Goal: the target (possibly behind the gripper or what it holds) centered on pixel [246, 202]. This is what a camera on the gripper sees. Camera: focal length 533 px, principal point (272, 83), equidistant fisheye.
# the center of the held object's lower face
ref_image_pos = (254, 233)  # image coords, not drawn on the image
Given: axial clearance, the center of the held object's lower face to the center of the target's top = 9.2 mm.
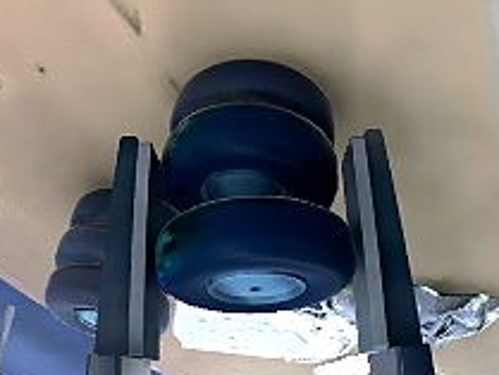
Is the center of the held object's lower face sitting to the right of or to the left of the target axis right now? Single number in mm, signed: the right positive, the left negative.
2.5
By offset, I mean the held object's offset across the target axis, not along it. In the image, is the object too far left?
No
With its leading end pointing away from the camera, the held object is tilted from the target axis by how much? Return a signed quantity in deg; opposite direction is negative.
-4
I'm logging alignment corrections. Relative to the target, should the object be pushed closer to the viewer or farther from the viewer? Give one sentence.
It should be pushed farther from the viewer.
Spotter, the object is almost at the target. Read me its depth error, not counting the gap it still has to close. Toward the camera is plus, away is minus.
+1.8 mm
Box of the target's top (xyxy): [165, 152, 328, 241]
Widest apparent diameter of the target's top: 164 px
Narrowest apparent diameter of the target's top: 87 px
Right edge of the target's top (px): (328, 209)
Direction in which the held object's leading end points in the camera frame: [-0.05, -0.76, 0.65]
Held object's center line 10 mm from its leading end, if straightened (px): (250, 272)
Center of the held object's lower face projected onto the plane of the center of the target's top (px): (257, 199)
